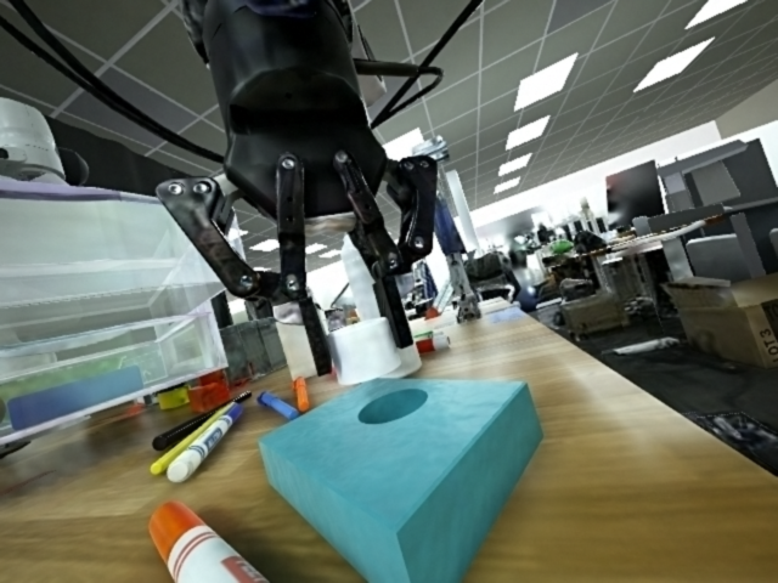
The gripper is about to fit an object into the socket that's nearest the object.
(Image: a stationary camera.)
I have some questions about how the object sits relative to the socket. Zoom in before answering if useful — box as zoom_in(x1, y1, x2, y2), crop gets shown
zoom_in(290, 280, 450, 440)
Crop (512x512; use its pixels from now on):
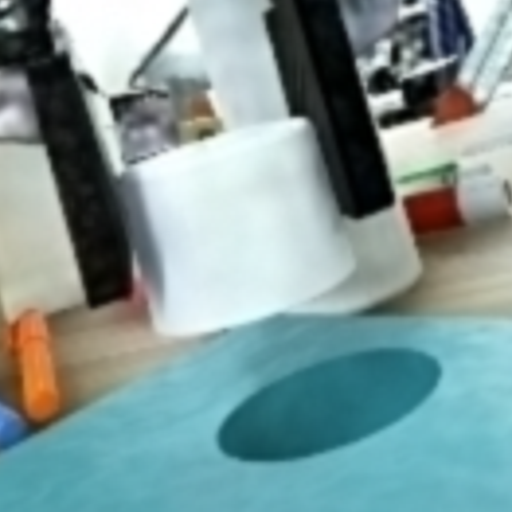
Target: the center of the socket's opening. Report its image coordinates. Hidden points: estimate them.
(328, 399)
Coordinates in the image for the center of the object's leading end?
(256, 293)
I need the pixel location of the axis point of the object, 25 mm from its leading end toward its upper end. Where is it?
(215, 148)
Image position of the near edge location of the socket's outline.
(346, 445)
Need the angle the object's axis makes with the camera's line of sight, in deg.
78°
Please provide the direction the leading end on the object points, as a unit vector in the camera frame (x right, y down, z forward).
[0.28, 0.96, -0.05]
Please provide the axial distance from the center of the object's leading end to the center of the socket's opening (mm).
17.4 mm
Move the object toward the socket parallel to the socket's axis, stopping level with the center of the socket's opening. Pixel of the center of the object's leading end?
(286, 395)
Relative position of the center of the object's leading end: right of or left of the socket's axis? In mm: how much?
Left, 6.4 mm
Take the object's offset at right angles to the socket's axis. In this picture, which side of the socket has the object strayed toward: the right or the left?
It has strayed toward the left.
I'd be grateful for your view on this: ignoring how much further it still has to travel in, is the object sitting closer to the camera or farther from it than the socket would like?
farther
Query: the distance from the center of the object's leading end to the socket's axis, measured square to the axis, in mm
10.1 mm
